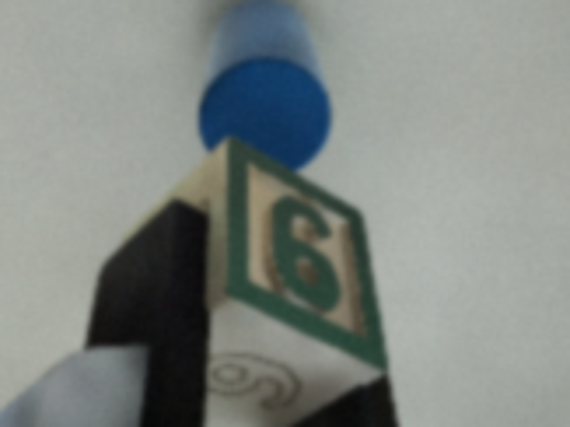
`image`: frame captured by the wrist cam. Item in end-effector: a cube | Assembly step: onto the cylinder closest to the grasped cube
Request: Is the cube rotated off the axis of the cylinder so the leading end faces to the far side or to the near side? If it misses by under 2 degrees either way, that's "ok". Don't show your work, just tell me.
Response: Near side
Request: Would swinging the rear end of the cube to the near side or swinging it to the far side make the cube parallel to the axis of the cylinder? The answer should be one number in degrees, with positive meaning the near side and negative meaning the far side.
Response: 20
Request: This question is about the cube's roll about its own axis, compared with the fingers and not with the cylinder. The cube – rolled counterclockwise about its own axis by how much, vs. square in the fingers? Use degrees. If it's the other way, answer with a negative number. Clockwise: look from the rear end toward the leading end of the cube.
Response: -1
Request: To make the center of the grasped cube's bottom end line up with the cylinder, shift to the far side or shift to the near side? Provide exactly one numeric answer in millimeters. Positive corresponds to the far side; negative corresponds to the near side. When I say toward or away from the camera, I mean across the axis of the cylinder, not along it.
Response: -5.3
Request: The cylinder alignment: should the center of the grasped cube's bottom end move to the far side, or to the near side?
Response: Near side
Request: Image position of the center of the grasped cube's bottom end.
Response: (241, 221)
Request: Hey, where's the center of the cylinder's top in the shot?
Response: (264, 122)
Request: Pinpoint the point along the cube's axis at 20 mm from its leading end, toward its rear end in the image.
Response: (242, 321)
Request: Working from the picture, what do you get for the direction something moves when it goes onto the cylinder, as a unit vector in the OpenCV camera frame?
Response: [0.00, -0.30, 0.95]
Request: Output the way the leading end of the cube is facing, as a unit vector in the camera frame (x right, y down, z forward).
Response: [-0.01, -0.61, 0.79]
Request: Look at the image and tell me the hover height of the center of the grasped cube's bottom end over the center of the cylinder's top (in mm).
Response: 34.0
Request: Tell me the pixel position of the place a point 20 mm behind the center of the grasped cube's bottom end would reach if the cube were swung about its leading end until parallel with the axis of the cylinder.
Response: (240, 288)
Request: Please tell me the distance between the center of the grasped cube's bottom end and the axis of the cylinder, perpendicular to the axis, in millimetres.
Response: 7.1
